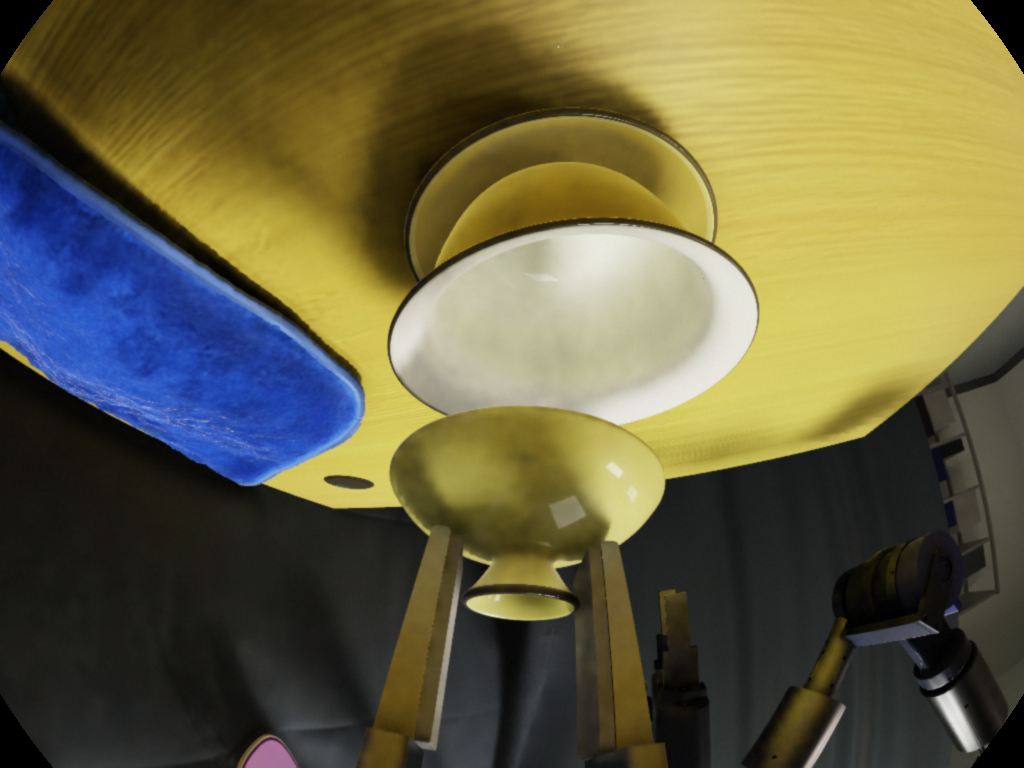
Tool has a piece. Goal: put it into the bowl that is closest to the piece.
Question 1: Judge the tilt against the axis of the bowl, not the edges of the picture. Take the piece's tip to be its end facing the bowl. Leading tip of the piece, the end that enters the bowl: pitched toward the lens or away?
Away
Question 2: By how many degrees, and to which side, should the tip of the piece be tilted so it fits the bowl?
4° to the left
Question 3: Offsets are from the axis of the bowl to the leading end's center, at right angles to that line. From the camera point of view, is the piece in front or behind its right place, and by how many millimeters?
Behind, 24.5 mm
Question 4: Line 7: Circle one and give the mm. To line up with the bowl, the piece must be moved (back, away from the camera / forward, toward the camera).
Forward, toward the camera, 24.5 mm
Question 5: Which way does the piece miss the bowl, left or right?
left
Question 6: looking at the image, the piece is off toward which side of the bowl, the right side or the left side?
the left side
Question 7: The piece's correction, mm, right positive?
16.0 mm
